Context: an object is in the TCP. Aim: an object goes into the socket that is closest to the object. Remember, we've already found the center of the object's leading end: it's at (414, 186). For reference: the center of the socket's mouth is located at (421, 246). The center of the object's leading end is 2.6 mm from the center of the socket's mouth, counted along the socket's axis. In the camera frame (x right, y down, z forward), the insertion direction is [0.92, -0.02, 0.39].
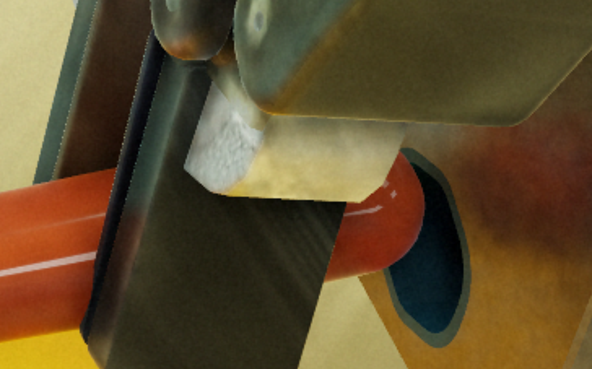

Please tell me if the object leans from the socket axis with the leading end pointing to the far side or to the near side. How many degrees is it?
Near side, 6 degrees
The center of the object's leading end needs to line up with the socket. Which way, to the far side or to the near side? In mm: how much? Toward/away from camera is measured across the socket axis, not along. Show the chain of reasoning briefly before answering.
Leading end at (414, 186), socket at (421, 246)
Gap along the axis ≈ 2.6 mm
Pushed straight in, it lands at (436, 185)
Its miss has a component of 18.1 px to the near side
Scale that way ≈ 4.28 px/mm
Offset = 18.1 / 4.28 = 4.2 mm
Answer: Far side, 4.2 mm
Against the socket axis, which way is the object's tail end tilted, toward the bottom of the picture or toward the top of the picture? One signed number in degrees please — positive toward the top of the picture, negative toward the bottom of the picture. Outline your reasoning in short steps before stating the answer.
Leading end at (414, 186)
30 mm back along its center line: (151, 238)
If it were straight, that would be at (156, 197)
The difference has a component of 40.4 px toward the bottom of the picture
At about 9.63 px/mm, that's 40.4 / 9.63 = 4.2 mm
Its tail end leans asin(4.2 / 30) = 8° that way, so its leading end points toward the top of the picture
Answer: -8
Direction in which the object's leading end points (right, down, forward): [0.94, -0.17, 0.30]
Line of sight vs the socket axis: 63 degrees
